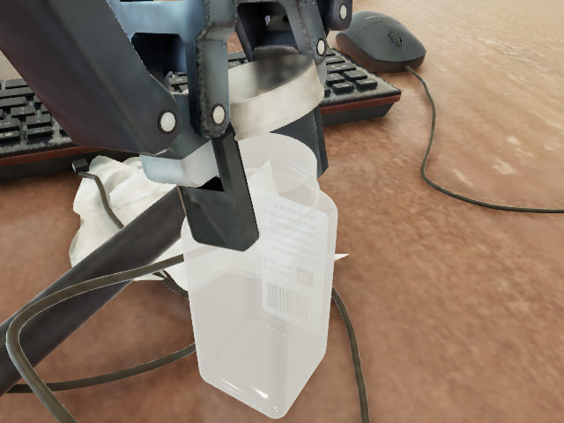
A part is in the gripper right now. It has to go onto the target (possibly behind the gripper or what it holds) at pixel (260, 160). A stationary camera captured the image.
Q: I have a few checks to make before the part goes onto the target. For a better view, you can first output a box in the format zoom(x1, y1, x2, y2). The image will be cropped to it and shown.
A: zoom(150, 0, 400, 250)
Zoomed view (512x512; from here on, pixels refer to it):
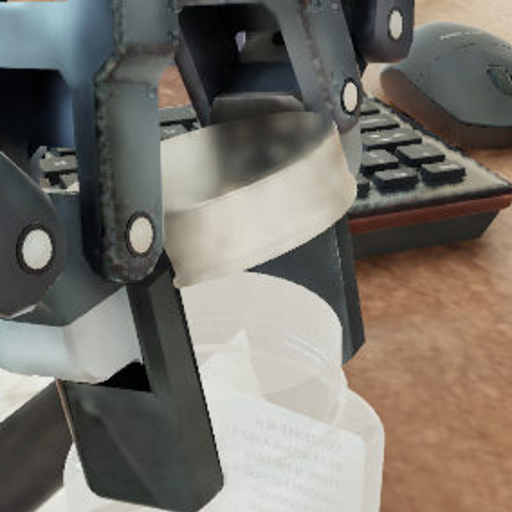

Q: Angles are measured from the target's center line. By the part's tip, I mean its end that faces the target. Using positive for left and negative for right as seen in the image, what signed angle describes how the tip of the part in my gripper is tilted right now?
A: -17°

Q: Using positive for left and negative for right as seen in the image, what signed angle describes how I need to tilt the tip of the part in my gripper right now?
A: 17°

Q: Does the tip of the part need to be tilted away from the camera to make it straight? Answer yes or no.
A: yes

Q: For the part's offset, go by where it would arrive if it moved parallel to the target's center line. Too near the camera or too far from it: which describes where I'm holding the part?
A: Too far from it.

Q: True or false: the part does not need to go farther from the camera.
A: True
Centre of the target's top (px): [226, 328]
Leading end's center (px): [212, 230]
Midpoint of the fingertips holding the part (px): [236, 424]
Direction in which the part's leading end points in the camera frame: [0.28, 0.85, 0.45]
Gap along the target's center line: 15 mm
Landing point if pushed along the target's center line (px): [213, 315]
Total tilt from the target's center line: 20°
